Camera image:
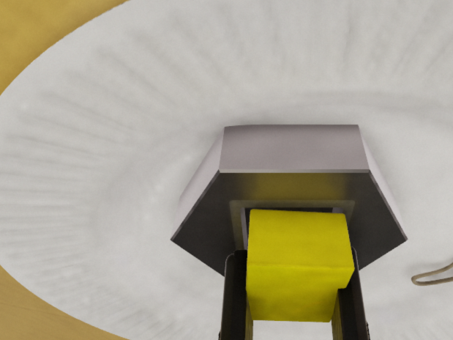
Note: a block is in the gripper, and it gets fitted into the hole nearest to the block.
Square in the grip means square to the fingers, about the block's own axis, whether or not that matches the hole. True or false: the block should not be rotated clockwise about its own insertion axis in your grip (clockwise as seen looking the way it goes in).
True

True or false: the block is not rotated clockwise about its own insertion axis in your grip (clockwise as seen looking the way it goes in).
False

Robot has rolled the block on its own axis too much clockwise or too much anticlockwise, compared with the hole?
clockwise

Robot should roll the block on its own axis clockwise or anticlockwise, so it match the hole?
anticlockwise

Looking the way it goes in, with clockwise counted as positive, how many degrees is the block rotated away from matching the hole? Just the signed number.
+4

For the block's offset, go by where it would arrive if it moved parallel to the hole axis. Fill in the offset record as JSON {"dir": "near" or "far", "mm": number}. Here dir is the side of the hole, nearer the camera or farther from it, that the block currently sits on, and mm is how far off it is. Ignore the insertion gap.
{"dir": "near", "mm": 2}

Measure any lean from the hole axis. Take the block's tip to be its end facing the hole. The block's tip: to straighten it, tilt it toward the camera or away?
Toward, by 2°.
